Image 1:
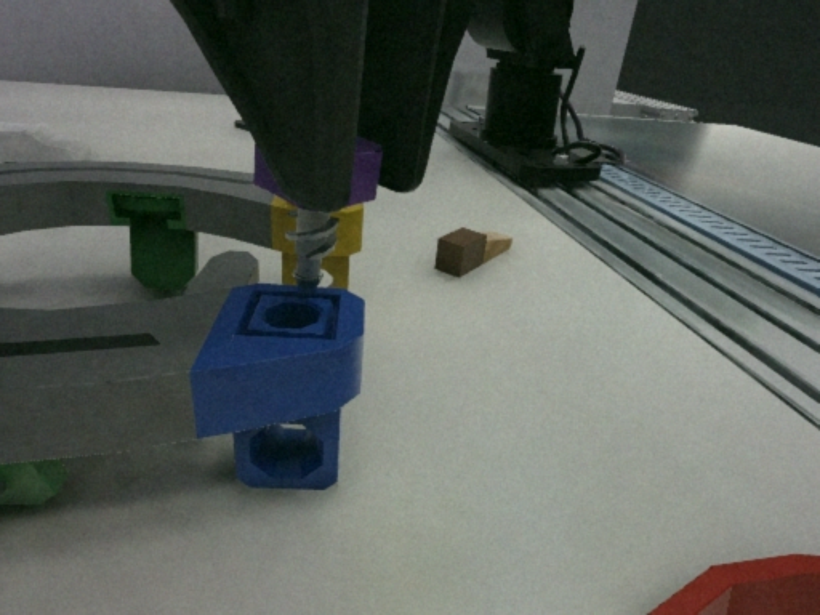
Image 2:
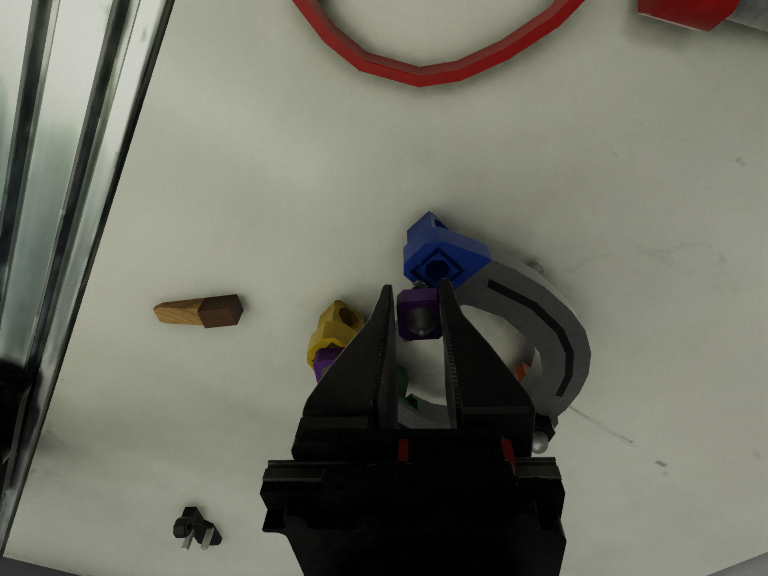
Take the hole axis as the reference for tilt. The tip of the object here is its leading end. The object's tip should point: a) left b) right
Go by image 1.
b
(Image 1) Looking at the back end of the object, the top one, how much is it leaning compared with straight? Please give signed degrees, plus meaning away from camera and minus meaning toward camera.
-3°
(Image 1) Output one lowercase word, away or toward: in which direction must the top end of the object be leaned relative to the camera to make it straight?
away
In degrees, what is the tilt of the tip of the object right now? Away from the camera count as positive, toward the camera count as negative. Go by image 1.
+3°
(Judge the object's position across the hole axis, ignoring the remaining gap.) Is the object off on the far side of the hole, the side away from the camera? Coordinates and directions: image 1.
Yes
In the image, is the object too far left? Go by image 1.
No
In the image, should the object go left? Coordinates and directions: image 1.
Yes
